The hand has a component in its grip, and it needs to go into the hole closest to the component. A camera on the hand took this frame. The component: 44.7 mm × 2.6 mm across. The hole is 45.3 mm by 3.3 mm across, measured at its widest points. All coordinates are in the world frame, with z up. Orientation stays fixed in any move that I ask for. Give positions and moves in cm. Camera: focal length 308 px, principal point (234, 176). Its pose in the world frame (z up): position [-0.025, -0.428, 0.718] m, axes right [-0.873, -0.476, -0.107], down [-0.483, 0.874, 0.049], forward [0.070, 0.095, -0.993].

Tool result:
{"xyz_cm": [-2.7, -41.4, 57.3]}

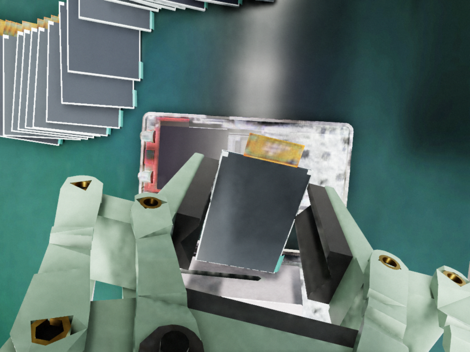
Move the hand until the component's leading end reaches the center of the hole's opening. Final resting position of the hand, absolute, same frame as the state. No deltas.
[-2.2, -40.2, 56.6]
